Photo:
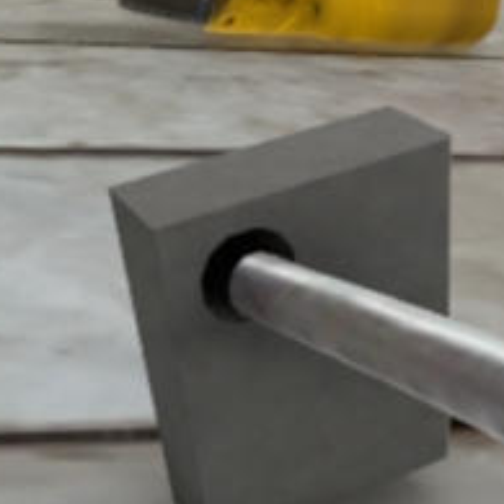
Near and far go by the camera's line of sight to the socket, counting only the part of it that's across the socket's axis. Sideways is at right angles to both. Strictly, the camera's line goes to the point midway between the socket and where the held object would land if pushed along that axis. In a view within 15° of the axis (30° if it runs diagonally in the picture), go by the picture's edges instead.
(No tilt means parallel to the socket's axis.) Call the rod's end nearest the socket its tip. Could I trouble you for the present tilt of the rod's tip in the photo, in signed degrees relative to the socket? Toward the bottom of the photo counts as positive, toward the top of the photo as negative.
+6°

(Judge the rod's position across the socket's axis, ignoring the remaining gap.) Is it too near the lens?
No

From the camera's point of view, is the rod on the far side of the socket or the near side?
The far side

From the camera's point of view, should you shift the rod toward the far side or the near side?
The near side

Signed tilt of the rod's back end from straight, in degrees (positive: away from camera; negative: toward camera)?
-8°

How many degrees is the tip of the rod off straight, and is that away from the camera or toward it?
8°, away from the camera

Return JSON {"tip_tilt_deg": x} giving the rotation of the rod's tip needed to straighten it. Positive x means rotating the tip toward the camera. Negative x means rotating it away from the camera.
{"tip_tilt_deg": 8}
